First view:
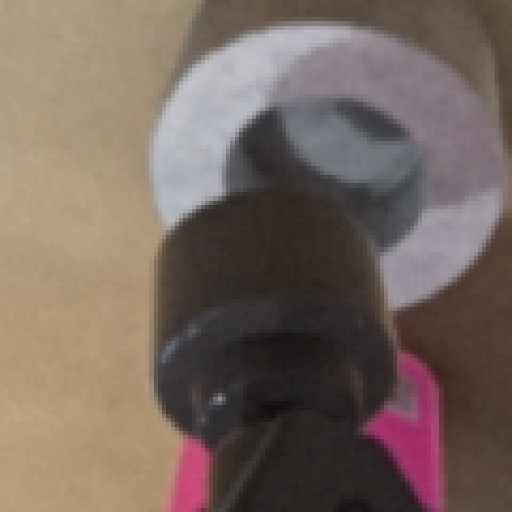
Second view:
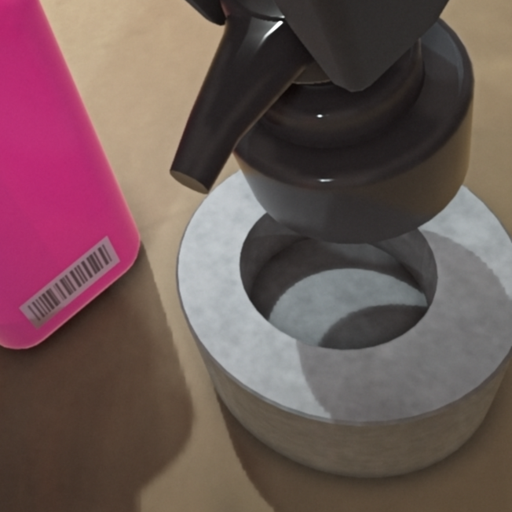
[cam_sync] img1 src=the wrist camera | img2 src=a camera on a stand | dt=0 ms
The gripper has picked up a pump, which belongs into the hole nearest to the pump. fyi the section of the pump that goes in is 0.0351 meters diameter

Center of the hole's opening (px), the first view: [325, 185]
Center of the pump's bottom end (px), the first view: [266, 277]
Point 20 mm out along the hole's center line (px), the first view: [317, 255]
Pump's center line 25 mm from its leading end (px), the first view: [277, 401]
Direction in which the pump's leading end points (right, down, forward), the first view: [-0.11, -0.59, 0.80]
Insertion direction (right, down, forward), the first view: [0.05, -0.52, 0.85]
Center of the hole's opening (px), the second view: [332, 264]
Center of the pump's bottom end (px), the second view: [348, 150]
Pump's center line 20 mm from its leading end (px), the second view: [333, 88]
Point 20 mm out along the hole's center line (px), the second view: [329, 211]
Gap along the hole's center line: 29.1 mm
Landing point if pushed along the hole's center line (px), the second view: [348, 236]
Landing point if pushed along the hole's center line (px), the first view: [284, 172]
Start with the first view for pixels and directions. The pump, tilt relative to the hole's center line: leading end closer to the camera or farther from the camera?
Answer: Closer
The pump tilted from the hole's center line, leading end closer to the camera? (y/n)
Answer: Yes
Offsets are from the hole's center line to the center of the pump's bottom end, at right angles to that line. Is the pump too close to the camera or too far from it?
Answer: Too close
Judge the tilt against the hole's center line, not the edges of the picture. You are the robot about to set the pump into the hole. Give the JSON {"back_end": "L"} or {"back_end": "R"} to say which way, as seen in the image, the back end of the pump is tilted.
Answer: {"back_end": "R"}
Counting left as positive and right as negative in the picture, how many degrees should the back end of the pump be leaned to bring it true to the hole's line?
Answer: 10°
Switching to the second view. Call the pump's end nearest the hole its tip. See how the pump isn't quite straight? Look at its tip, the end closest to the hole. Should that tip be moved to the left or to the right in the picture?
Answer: Left
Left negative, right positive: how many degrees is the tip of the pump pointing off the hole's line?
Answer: 5°
